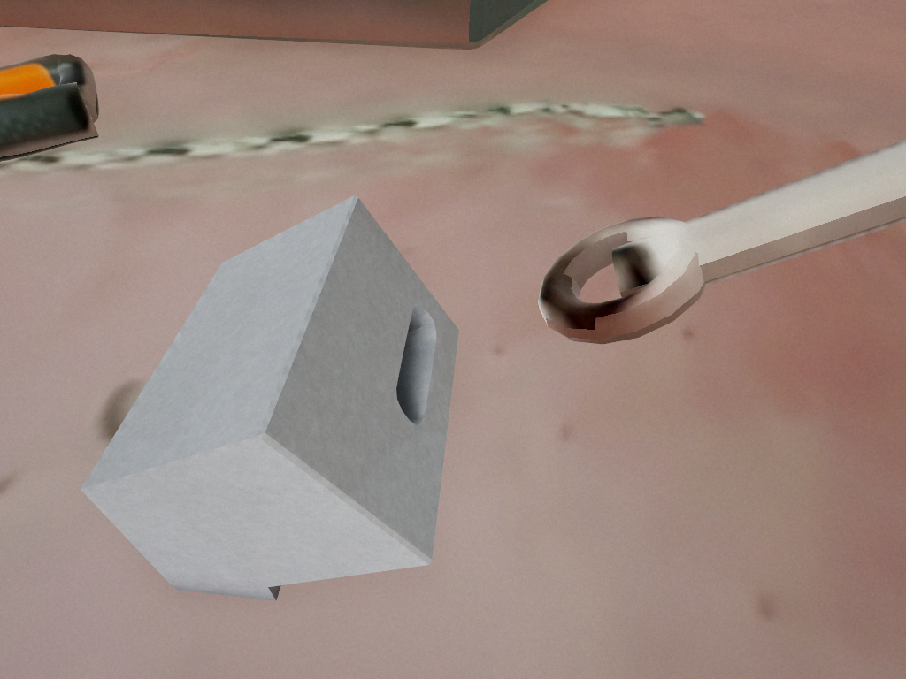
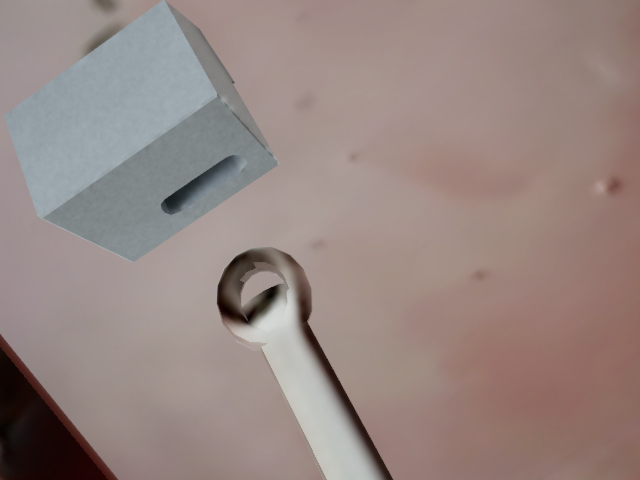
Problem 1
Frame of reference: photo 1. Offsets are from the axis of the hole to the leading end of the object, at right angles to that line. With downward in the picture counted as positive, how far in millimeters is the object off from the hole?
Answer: -2.7 mm
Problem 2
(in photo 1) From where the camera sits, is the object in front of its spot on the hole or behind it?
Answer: in front
